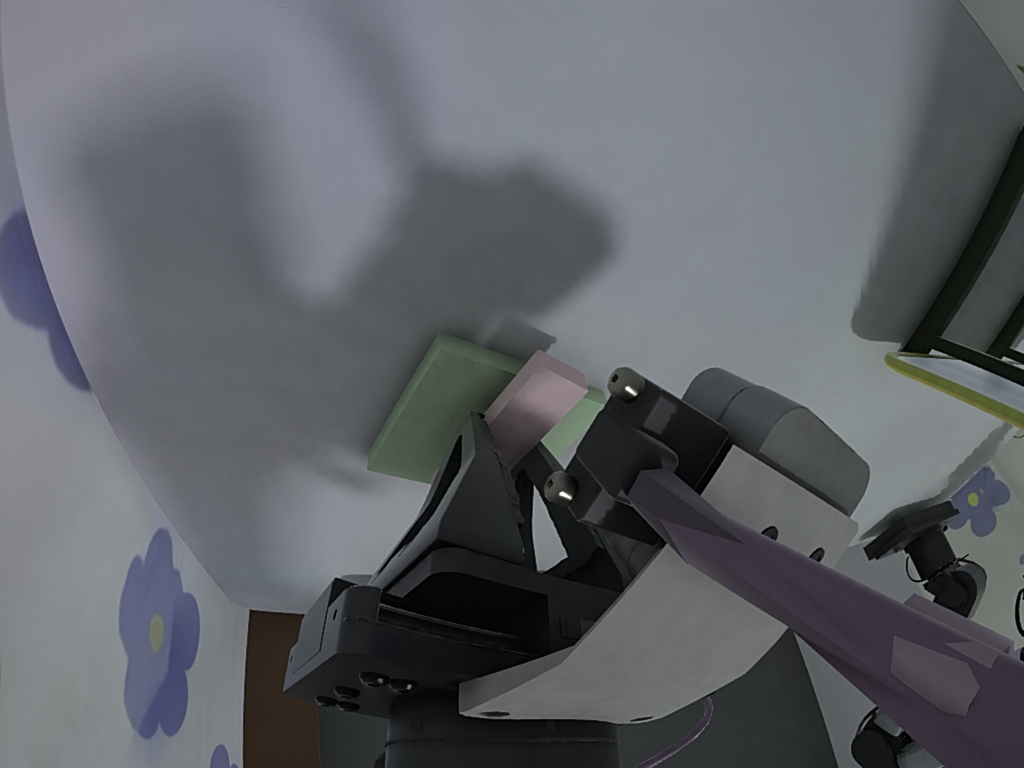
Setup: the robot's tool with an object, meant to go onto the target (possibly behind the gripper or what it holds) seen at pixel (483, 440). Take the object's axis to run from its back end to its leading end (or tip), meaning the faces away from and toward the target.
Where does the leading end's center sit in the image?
[500, 430]

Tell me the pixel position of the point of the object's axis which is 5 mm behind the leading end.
[500, 440]

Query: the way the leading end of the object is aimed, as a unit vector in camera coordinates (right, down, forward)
[-0.03, -0.64, 0.77]

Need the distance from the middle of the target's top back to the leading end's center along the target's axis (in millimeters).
9.5 mm

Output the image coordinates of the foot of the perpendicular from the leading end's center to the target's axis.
[486, 459]

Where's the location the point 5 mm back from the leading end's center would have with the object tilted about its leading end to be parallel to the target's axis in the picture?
[502, 441]

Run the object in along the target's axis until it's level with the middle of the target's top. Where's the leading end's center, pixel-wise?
[497, 411]

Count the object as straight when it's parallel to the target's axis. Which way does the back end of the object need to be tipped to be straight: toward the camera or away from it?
The back end needs to be tipped away from the camera.

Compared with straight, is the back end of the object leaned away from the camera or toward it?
Toward the camera

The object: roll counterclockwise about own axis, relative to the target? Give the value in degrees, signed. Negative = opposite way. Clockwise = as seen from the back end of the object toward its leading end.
-2

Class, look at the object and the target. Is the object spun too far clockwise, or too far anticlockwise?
clockwise

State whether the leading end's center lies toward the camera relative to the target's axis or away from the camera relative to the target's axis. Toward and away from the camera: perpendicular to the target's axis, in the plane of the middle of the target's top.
Toward

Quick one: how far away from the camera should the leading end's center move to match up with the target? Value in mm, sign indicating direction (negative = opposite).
+16.9

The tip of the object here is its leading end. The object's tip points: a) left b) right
b

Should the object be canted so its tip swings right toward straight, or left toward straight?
Left
